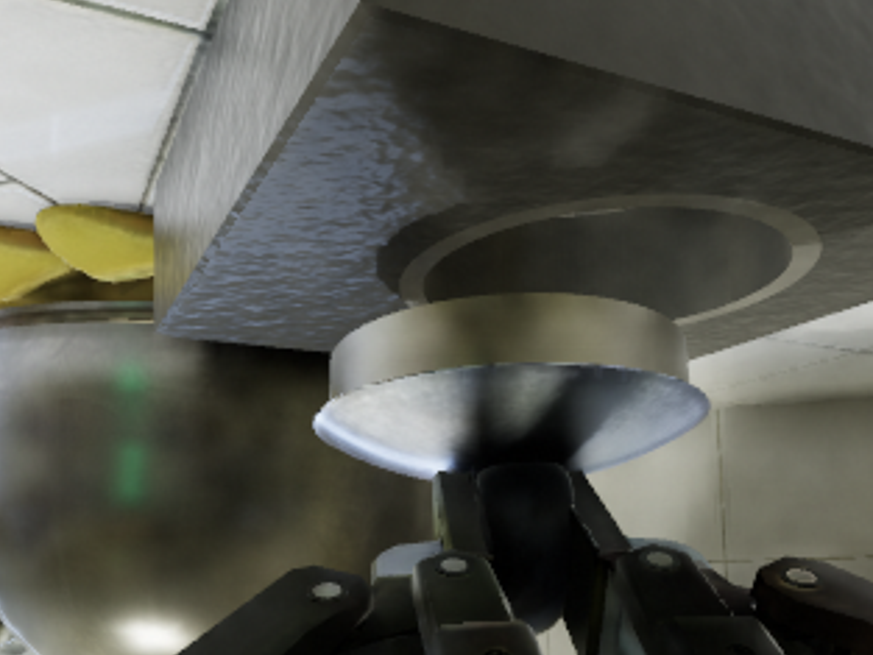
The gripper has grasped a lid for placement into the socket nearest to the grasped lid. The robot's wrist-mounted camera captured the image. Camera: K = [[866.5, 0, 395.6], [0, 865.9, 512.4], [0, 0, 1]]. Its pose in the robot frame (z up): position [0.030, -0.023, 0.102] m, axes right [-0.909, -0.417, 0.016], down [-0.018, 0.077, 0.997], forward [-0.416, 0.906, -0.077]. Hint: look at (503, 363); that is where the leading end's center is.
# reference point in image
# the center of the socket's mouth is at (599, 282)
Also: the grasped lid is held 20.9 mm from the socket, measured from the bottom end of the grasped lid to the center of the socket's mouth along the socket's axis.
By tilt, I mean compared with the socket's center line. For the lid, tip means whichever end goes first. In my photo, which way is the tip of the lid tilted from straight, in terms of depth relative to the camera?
Away from the camera
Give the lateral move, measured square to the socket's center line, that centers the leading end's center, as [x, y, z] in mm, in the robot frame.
[-26.7, 3.6, 0.0]
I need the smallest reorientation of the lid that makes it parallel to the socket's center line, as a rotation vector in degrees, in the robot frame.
[-4, -2, 0]
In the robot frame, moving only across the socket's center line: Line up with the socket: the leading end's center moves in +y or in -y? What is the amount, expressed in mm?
3.6 mm +y
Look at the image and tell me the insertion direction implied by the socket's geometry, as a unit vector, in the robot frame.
[0.00, 0.00, -1.00]
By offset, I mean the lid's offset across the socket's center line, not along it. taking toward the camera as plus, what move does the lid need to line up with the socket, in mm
-18.4 mm
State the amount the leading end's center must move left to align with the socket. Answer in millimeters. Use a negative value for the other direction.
-19.7
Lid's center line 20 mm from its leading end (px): (507, 462)
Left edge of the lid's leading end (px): (335, 375)
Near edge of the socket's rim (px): (608, 209)
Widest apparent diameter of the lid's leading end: 356 px
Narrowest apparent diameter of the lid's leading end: 116 px
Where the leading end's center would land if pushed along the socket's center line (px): (501, 259)
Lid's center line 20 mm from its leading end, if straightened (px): (506, 464)
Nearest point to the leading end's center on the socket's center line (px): (602, 378)
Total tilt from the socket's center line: 5°
